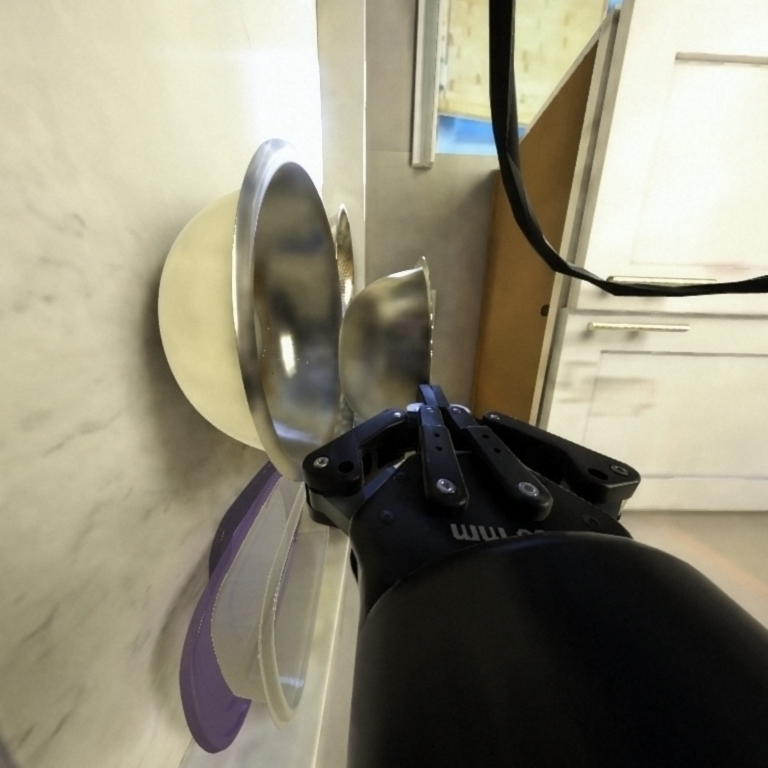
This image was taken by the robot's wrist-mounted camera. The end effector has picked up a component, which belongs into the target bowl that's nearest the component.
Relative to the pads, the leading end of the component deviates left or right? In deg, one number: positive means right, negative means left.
-89
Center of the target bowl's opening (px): (313, 335)
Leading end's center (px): (345, 356)
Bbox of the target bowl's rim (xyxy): [242, 176, 336, 459]
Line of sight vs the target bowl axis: 74°
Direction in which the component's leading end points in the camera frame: [-1.00, -0.02, -0.01]
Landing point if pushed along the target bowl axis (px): (316, 356)
